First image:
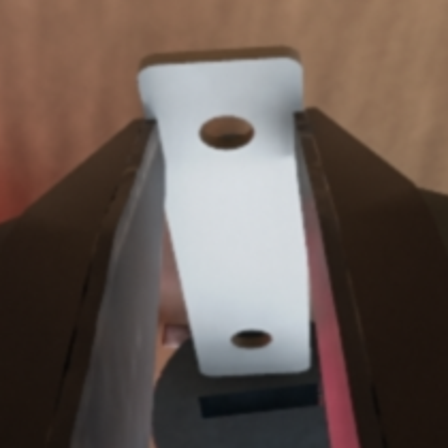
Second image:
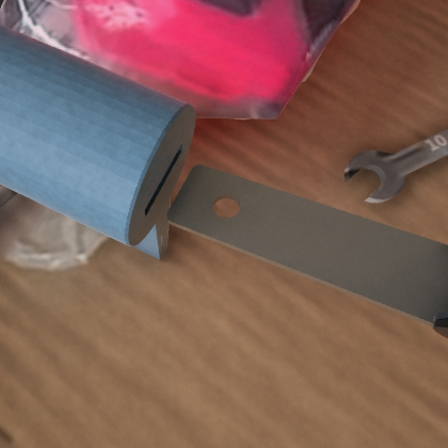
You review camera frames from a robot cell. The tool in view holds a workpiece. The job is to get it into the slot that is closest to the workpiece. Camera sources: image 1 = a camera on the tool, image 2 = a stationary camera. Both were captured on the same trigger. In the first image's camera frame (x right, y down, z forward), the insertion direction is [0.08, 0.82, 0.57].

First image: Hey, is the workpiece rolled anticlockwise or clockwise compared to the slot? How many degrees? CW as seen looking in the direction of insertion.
clockwise, 4°

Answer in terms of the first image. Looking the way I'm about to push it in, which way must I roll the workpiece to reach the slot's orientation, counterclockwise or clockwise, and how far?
Counterclockwise, 4°.

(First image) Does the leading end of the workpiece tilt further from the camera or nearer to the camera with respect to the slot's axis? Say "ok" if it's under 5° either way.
further

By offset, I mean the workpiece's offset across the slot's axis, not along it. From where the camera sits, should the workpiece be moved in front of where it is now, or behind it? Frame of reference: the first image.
in front

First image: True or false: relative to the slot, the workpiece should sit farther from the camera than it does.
False
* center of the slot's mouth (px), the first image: (259, 400)
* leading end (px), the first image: (255, 368)
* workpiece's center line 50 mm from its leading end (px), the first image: (231, 167)
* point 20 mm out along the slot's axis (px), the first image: (250, 313)
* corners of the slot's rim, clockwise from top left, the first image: (198, 396), (318, 383), (322, 404), (199, 419)
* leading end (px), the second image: (180, 191)
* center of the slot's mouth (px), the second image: (164, 179)
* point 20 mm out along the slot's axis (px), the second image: (249, 217)
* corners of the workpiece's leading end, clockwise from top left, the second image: (195, 162), (195, 166), (164, 222), (163, 218)
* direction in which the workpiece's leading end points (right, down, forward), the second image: [-0.89, -0.35, 0.29]
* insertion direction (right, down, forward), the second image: [-0.90, -0.42, 0.12]
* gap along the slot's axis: 4.0 mm
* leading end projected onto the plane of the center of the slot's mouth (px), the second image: (164, 184)
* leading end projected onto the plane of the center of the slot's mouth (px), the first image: (257, 384)
